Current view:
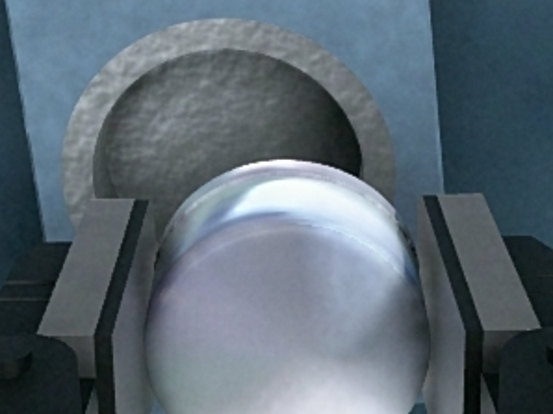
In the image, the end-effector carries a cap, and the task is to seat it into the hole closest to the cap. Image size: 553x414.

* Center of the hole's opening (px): (227, 177)
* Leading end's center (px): (286, 275)
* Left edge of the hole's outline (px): (93, 159)
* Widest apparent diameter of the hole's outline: 272 px
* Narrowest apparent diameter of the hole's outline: 250 px
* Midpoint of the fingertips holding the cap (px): (286, 300)
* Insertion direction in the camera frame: [0.04, -0.27, 0.96]
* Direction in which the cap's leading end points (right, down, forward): [0.02, -0.31, 0.95]
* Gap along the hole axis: 22.2 mm
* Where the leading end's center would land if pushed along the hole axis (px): (291, 208)

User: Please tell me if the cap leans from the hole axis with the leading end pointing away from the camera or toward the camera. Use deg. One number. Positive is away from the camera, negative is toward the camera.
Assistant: -2

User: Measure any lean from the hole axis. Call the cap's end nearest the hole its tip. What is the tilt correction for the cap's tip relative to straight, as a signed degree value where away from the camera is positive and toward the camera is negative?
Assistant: +2°

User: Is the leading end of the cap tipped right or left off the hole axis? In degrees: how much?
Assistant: Left, 2 degrees

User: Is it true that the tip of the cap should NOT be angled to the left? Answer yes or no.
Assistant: yes

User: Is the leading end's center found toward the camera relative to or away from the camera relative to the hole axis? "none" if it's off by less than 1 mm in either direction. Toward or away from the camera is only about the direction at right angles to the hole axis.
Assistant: Away

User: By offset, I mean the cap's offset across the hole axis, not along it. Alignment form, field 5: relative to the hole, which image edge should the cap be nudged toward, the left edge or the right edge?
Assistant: Left edge

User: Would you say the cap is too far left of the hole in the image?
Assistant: No
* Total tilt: 2 degrees
